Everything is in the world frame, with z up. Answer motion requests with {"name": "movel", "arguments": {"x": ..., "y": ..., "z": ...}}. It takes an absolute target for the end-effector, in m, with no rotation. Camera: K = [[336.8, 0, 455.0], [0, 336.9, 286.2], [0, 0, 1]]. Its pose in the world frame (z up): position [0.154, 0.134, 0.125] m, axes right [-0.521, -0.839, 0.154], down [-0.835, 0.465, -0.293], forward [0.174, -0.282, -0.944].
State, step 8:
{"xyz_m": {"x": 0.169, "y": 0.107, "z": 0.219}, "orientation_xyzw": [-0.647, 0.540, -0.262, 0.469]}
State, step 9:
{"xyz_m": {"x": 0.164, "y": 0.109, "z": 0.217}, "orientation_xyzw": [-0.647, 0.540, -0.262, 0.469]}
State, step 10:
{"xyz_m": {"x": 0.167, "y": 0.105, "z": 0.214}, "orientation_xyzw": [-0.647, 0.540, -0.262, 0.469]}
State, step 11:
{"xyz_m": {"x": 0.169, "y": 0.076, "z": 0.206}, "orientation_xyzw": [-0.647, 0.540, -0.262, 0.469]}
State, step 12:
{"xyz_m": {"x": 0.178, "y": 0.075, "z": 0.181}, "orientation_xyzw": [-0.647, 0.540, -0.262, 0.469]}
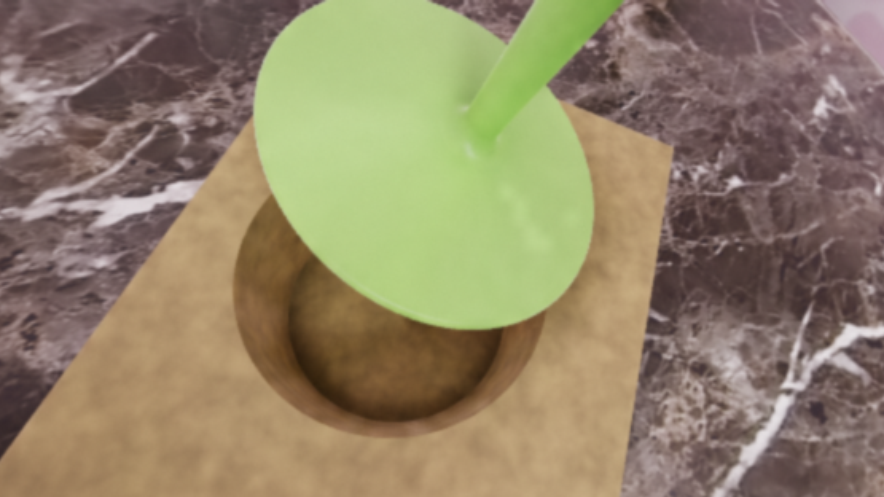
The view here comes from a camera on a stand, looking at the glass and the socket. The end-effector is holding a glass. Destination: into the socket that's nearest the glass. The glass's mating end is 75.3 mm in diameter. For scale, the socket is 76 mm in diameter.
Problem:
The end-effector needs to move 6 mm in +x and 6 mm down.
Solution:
{"name": "movel", "arguments": {"x": 0.184, "y": 0.075, "z": 0.175}}
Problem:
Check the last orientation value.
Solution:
[-0.647, 0.540, -0.262, 0.469]
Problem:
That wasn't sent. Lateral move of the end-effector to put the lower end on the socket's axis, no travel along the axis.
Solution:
{"name": "movel", "arguments": {"x": 0.167, "y": 0.095, "z": 0.181}}
